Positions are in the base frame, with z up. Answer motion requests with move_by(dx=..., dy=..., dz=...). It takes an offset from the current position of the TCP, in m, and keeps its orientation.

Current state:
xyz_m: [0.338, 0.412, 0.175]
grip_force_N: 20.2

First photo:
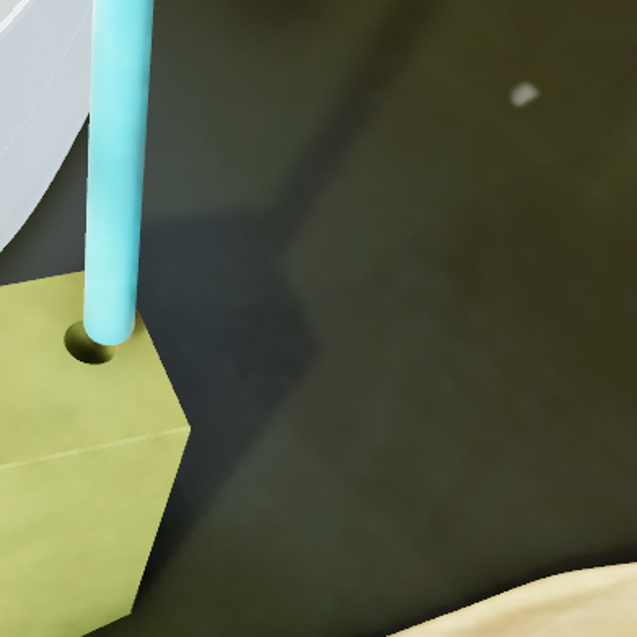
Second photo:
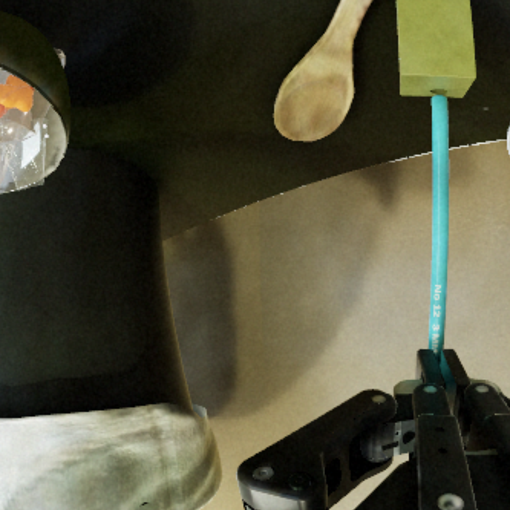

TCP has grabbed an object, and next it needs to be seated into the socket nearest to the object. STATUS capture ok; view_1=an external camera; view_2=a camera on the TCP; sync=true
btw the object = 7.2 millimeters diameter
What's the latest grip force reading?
20.2 N
